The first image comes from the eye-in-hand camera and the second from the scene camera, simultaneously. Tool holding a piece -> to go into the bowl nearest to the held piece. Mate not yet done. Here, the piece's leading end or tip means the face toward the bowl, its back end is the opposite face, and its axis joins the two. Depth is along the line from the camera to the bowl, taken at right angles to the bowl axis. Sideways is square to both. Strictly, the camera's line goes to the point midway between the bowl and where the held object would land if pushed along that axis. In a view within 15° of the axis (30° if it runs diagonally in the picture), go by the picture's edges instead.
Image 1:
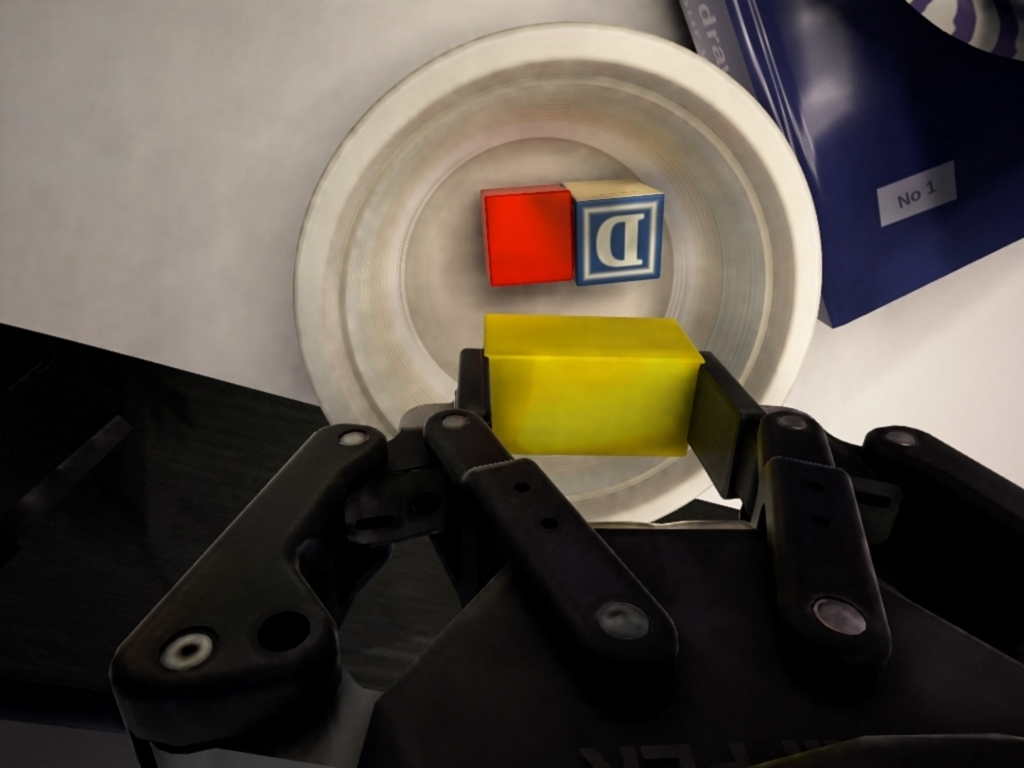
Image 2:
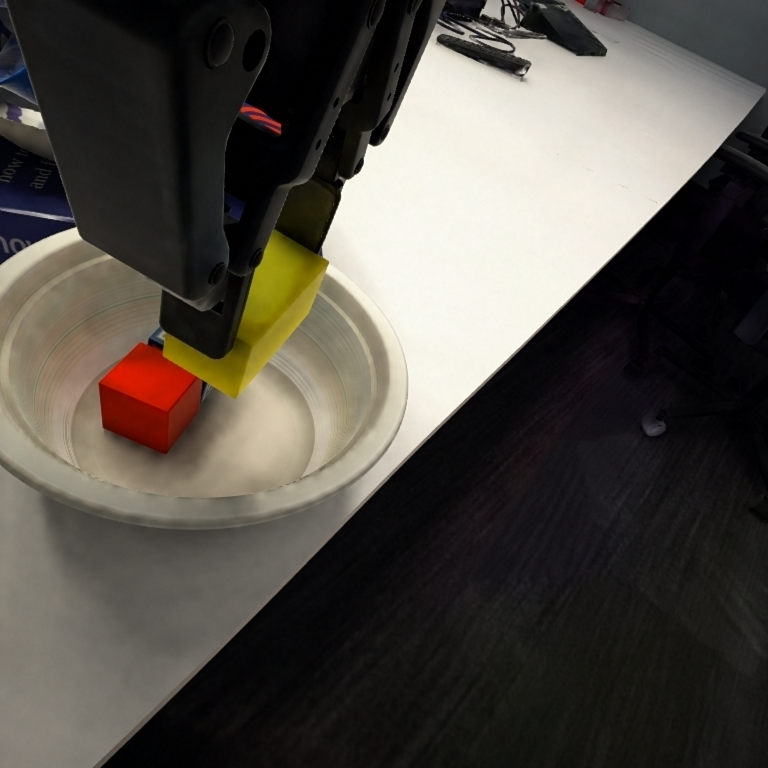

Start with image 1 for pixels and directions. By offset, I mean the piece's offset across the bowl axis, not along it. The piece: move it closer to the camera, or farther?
Closer

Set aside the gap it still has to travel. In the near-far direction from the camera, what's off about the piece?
It's too far from the camera.

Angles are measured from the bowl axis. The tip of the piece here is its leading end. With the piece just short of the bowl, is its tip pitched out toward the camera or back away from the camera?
Out toward the camera

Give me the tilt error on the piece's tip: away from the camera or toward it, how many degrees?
Toward the camera, 3°

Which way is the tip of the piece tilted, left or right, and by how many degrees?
Right, 6 degrees
